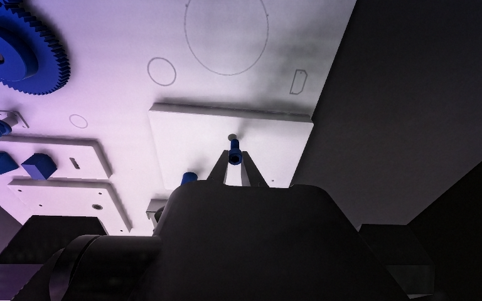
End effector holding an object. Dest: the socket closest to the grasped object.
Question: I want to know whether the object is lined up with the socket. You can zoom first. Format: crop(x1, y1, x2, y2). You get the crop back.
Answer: crop(160, 90, 260, 190)
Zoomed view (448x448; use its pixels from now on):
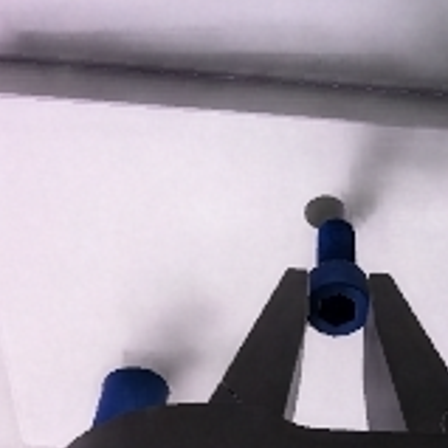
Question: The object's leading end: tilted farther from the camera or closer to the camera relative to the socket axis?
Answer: Farther
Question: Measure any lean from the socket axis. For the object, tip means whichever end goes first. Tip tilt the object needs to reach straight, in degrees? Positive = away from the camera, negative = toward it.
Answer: -5.9°
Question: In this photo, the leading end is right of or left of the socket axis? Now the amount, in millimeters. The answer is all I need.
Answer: 2.2 mm right
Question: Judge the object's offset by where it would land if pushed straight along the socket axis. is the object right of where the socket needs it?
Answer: yes
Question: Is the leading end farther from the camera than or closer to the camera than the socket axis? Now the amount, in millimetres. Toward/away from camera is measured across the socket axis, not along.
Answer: 2.4 mm farther
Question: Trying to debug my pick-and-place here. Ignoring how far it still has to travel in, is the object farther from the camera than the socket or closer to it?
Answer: Farther
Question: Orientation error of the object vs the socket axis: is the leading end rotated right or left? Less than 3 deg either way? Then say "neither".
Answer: neither
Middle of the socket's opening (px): (325, 213)
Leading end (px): (336, 233)
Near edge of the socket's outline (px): (325, 195)
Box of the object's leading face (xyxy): [316, 216, 355, 249]
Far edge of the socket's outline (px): (326, 230)
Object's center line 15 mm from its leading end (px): (336, 271)
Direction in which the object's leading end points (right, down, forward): [-0.03, -0.54, 0.84]
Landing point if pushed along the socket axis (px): (335, 222)
